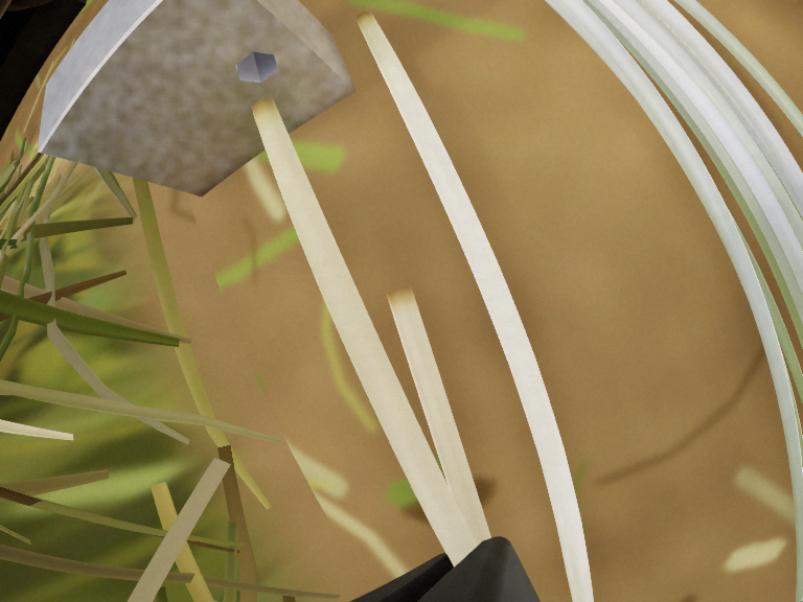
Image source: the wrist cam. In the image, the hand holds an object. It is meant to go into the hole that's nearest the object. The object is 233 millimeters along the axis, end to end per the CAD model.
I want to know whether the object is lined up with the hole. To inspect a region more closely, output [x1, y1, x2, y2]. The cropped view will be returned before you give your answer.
[90, 20, 380, 310]
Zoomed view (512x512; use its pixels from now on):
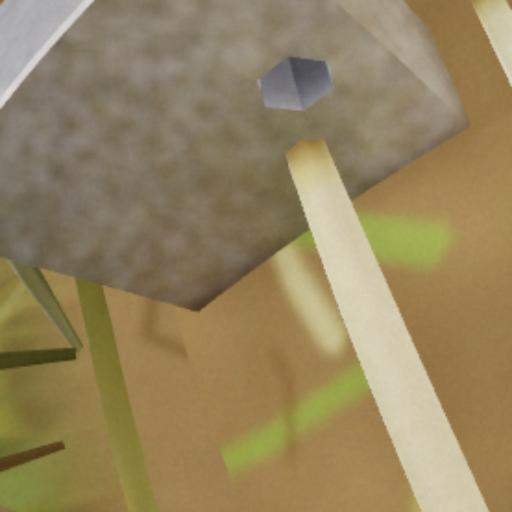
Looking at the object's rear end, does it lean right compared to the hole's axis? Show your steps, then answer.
Leading end at [305, 153]
20 mm back along its center line: [383, 333]
If it were straight, that would be at [359, 340]
The difference has a component of 25.7 px right
At about 12.74 px/mm, that's 25.7 / 12.74 = 2.0 mm
Its rear end leans asin(2.0 / 20) = 6° that way, so its leading end points left
Final answer: Yes
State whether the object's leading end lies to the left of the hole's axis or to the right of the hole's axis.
Left
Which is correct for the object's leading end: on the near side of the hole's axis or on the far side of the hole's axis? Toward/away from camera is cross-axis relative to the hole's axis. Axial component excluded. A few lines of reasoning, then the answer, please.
Leading end at [305, 153], hole at [296, 84]
Gap along the axis ≈ 11.3 mm
Pushed straight in, it lands at [285, 73]
Its miss has a component of 13.9 px to the near side
Scale that way ≈ 6.85 px/mm
Offset = 13.9 / 6.85 = 2.0 mm
Final answer: Near side
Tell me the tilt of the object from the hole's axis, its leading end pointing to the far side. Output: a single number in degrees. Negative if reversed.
-1
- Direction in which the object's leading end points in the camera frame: [-0.44, -0.89, 0.11]
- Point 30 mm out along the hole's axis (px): [366, 333]
